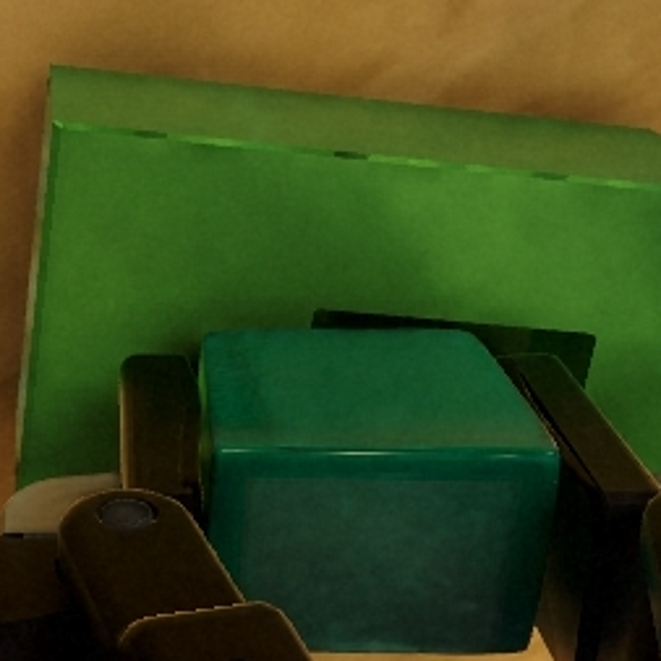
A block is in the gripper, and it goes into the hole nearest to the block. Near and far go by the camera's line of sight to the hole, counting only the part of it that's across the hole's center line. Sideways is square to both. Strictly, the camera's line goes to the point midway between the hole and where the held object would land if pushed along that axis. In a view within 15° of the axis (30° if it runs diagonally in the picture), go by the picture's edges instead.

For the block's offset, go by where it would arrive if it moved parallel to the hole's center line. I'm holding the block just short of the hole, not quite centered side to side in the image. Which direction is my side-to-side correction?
Rightward.
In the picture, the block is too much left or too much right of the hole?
Too much left
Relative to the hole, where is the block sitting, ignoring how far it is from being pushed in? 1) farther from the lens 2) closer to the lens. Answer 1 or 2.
2
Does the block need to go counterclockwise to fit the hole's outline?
No
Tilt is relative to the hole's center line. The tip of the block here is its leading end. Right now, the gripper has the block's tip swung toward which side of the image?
Right
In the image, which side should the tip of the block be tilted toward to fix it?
Left
